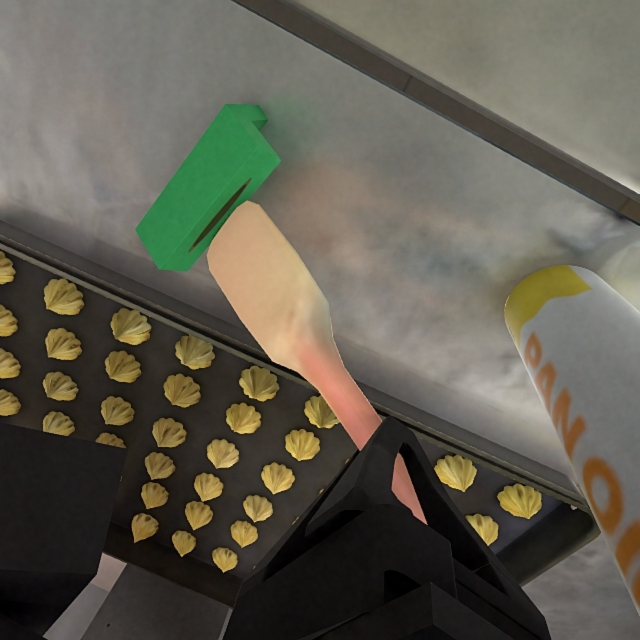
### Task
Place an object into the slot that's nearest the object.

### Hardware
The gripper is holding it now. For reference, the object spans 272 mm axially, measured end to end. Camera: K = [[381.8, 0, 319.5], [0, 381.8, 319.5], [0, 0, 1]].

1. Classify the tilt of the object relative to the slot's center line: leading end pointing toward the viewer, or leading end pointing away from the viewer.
Away
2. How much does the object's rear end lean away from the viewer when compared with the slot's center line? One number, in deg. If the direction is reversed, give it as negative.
-10
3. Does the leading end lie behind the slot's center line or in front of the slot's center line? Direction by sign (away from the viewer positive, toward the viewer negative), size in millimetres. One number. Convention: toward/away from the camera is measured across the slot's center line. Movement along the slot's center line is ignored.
4
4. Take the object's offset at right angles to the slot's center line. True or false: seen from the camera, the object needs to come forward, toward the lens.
True
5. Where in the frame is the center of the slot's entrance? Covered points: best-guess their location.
(218, 217)
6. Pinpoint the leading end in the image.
(224, 225)
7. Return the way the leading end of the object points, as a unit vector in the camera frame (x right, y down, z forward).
[-0.54, -0.74, 0.40]
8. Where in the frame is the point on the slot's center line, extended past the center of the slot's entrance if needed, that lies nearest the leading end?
(221, 221)
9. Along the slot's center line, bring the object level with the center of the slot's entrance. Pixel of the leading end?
(220, 220)
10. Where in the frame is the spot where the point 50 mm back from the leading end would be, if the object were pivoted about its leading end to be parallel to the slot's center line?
(269, 291)
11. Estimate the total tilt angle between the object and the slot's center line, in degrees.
10 degrees
